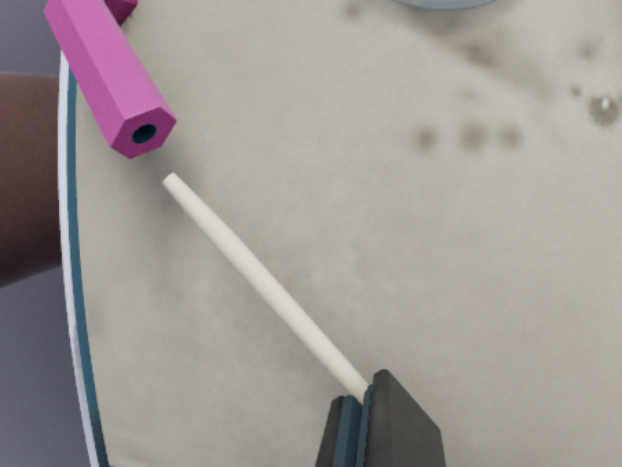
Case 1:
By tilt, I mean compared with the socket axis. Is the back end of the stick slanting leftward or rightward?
It slants rightward.

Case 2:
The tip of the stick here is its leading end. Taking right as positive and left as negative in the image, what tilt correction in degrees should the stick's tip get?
12°

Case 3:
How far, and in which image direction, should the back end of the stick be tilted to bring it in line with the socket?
12° to the left

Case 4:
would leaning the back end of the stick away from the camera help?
no

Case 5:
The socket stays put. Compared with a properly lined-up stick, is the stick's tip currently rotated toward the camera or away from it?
The tip is rotated 23° toward the camera.

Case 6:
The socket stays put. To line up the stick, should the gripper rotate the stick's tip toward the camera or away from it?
Rotate the tip 23° away from the camera.

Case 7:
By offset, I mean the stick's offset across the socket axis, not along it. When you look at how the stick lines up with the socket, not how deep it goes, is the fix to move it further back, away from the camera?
Yes
